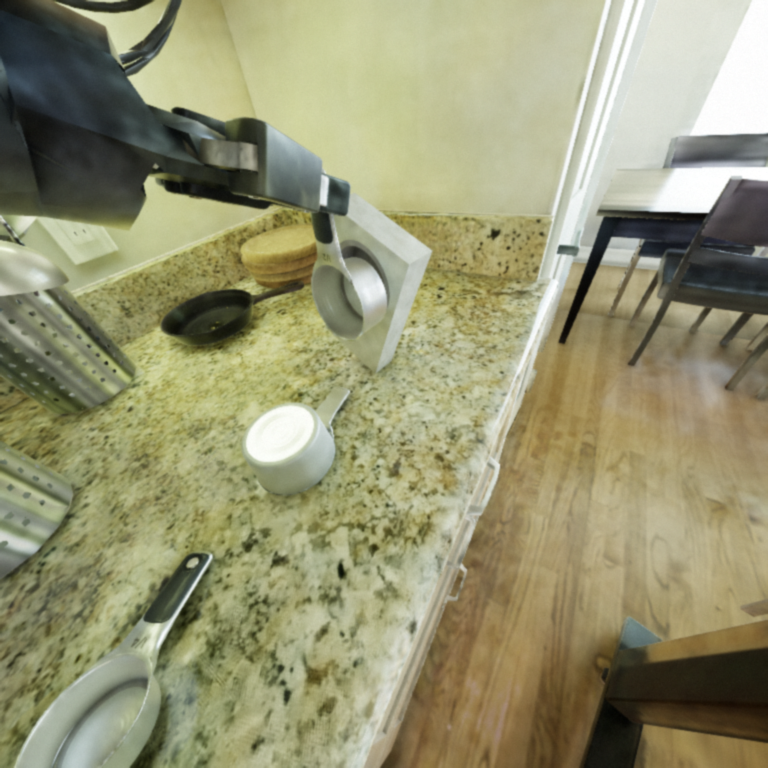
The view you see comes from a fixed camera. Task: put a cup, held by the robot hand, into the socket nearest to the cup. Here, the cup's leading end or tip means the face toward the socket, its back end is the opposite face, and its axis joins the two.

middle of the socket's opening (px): (360, 281)
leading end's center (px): (363, 292)
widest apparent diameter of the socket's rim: 72 px
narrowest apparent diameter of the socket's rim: 40 px
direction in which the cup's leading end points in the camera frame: [0.68, -0.50, 0.54]
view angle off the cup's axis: 52°
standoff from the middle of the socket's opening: 17 mm
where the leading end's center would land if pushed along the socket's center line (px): (374, 285)

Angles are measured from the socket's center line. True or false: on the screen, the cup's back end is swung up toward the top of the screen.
True

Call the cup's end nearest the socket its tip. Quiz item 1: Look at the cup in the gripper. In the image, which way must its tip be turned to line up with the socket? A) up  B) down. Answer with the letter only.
A

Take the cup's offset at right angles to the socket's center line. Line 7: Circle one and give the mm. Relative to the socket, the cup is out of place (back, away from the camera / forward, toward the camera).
Forward, toward the camera, 19 mm

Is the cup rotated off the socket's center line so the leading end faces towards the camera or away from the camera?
away

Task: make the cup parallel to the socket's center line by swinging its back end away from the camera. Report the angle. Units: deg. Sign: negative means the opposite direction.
+3
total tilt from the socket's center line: 5°
